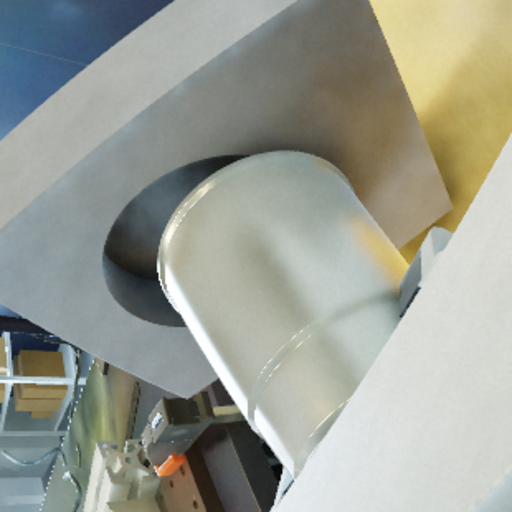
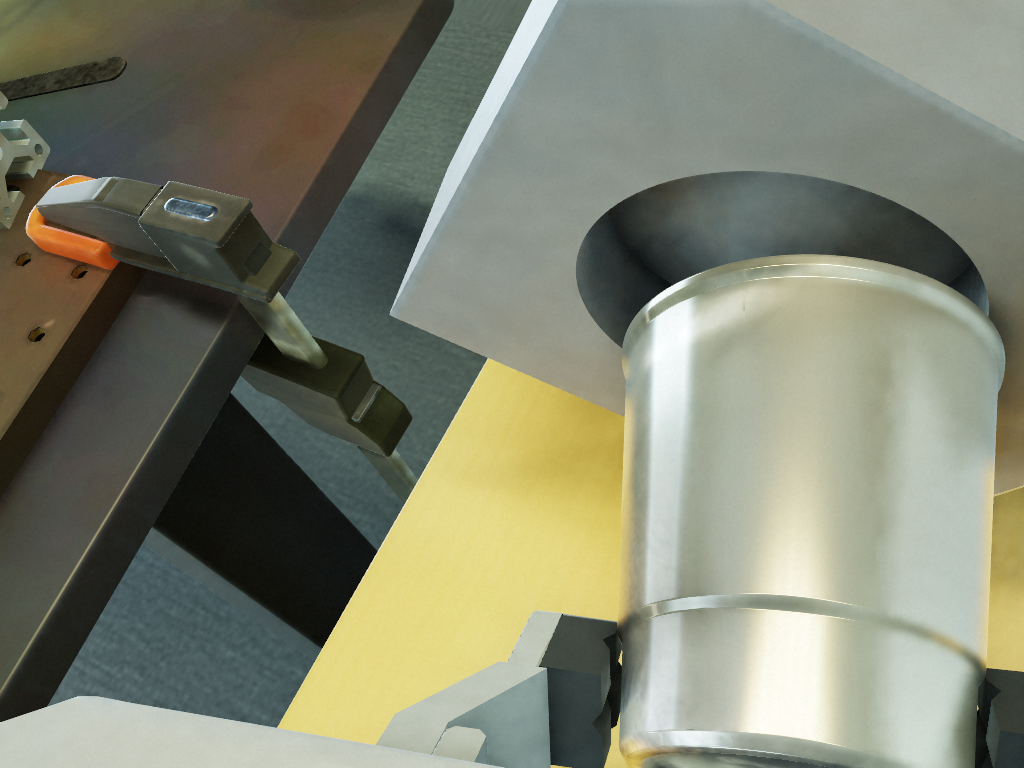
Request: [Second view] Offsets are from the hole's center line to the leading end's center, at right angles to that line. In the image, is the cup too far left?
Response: No
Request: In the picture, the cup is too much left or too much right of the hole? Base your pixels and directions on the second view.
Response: Too much right
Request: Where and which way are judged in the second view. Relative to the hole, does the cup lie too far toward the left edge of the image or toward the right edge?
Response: It lies too far toward the right edge.
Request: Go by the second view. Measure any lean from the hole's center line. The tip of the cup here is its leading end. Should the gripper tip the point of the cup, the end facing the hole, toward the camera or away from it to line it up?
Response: Toward the camera
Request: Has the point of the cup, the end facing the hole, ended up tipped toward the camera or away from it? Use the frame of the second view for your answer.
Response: Away from it
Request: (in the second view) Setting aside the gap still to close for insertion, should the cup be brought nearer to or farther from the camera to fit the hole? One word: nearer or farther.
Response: nearer
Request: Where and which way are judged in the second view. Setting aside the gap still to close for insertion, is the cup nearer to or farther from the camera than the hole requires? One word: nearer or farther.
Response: farther
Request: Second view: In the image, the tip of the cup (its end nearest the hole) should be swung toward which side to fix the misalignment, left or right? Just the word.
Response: right
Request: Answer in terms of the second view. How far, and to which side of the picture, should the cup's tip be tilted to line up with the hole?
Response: 5.6° to the right
